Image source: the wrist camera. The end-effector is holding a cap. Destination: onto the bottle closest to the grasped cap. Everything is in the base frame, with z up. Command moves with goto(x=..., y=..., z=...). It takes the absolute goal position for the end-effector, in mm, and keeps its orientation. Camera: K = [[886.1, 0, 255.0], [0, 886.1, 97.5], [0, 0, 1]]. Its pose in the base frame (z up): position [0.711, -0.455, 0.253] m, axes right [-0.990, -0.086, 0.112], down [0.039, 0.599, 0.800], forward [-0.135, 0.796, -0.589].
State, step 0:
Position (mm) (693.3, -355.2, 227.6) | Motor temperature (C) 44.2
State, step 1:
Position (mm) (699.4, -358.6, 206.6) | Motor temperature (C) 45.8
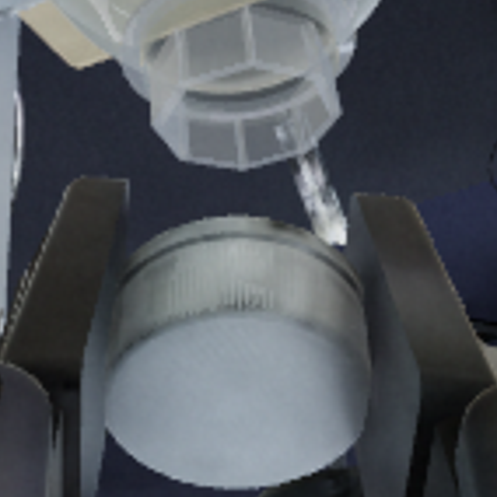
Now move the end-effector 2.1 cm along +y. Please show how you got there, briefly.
Now at (699.4, -358.6, 206.6)
Move by (0.0, 21.0, 0.0)
x: 699.4 + 0.0 = 699.4
y: -358.6 + 21.0 = -337.6
z: 206.6 + 0.0 = 206.6
So: goto(x=699.4, y=-337.6, z=206.6)
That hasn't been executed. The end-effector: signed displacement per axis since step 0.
(6.1, -3.4, -21.0)
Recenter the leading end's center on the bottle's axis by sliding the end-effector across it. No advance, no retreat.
goto(x=695.9, y=-361.8, z=206.6)
